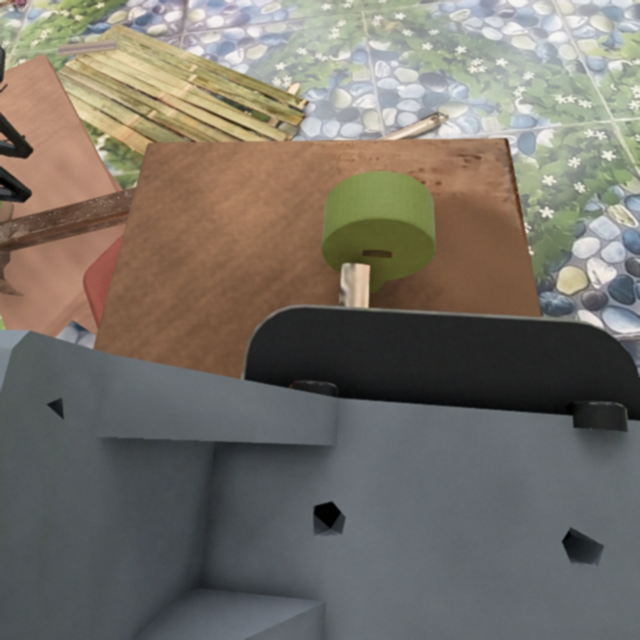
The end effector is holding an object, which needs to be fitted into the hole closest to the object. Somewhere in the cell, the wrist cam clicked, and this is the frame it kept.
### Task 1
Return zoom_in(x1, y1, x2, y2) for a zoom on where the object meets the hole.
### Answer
zoom_in(290, 230, 430, 370)
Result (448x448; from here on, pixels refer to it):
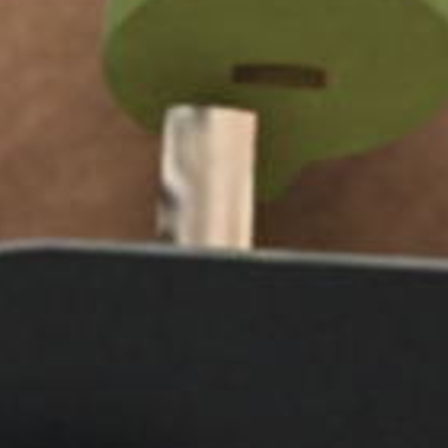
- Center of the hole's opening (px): (279, 75)
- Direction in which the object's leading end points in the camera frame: [0.07, -0.91, 0.40]
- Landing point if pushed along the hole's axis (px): (211, 83)
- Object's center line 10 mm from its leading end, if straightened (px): (207, 178)
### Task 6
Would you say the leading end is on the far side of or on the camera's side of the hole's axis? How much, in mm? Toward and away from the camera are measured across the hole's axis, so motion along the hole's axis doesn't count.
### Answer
2 mm to the far side
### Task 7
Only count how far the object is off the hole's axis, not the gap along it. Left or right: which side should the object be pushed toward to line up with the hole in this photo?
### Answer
right
